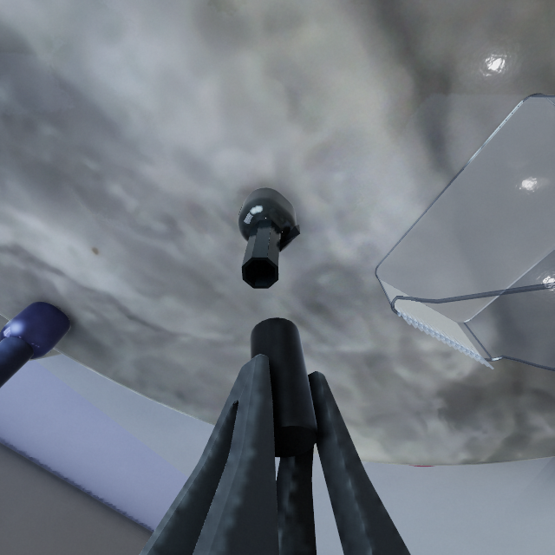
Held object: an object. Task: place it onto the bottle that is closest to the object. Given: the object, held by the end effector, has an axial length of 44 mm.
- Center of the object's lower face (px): (274, 336)
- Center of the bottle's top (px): (260, 273)
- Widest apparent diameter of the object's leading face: 50 px
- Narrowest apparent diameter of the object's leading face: 36 px
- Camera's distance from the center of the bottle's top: 12.6 cm
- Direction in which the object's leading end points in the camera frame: [-0.10, -0.55, 0.83]

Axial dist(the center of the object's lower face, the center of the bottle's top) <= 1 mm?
No
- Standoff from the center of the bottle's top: 12.2 mm
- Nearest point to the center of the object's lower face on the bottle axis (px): (257, 289)
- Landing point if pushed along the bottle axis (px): (275, 317)

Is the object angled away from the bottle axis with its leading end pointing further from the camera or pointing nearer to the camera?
Nearer

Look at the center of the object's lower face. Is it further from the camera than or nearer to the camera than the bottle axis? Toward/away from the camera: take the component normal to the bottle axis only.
Further

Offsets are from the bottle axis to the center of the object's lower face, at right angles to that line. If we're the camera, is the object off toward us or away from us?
away from us

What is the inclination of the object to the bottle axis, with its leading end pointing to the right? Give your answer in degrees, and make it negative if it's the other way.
-7.2

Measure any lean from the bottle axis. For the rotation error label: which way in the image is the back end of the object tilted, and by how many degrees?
Right, 7.2°
